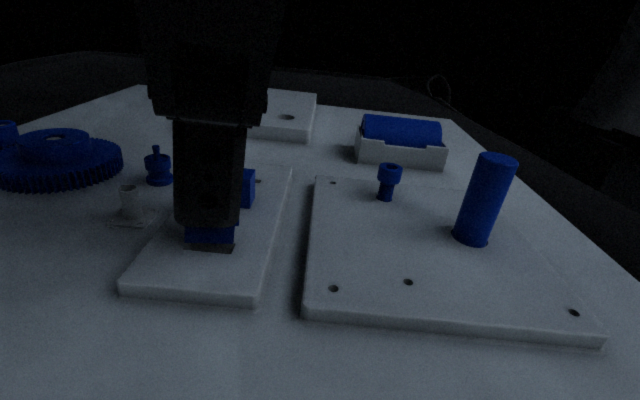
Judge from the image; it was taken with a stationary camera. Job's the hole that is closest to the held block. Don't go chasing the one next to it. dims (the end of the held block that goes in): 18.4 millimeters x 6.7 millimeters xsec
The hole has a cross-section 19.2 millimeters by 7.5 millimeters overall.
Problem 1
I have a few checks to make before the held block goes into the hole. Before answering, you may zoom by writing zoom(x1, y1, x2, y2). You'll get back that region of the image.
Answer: zoom(170, 180, 270, 280)
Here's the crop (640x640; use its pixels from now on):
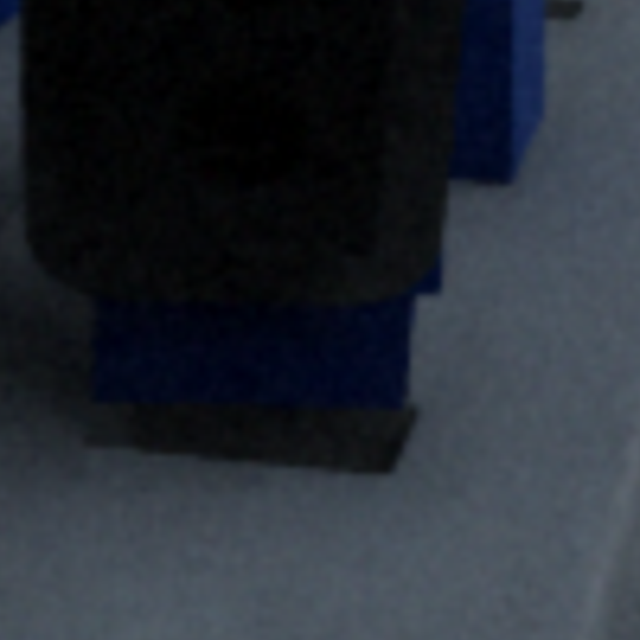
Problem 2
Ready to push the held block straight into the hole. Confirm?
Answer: Not yet. Tilt the held block's upper end 5 deg left, pivoting on its leading end. Roll it 13 deg clockwise, as seen from its upper end. Then guide it straight in.
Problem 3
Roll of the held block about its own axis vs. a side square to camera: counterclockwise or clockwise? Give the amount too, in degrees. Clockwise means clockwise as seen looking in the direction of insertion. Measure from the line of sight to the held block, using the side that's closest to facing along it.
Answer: clockwise, 2 deg
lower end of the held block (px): (255, 374)
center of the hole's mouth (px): (253, 424)
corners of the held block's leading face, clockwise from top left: (105, 338), (406, 349), (405, 409), (92, 400)
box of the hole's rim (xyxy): [79, 376, 417, 473]
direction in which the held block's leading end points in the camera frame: [-0.18, 0.88, 0.44]
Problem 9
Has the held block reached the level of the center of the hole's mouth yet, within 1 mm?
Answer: no
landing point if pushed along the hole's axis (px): (258, 424)
